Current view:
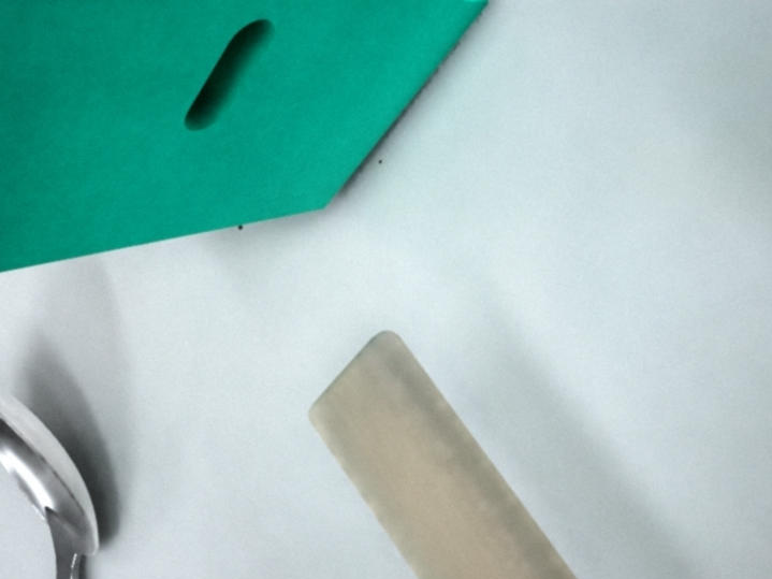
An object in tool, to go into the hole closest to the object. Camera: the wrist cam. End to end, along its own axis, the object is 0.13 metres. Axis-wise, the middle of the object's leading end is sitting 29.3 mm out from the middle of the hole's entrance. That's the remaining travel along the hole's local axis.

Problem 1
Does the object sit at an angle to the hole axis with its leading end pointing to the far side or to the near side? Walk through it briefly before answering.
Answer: Leading end at (346, 370)
20 mm back along its center line: (472, 550)
If it were straight, that would be at (473, 549)
The difference has a component of 0.8 px to the near side
At about 0.65 px/mm, that's 0.8 / 0.65 = 1.2 mm
Its rear end leans asin(1.2 / 20) = 3° that way, so its leading end points to the far side
=> far side
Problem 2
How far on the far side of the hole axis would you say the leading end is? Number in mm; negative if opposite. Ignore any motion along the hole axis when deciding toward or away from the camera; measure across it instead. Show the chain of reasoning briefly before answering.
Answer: Leading end at (346, 370), hole at (228, 77)
Gap along the axis ≈ 29.3 mm
Pushed straight in, it lands at (183, 139)
Its miss has a component of 23.9 px to the far side
Scale that way ≈ 5.19 px/mm
Offset = 23.9 / 5.19 = 4.6 mm
=> +4.6
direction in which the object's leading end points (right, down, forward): [-0.57, -0.77, 0.29]
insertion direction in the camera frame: [-0.57, -0.78, 0.23]
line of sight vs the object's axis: 75°
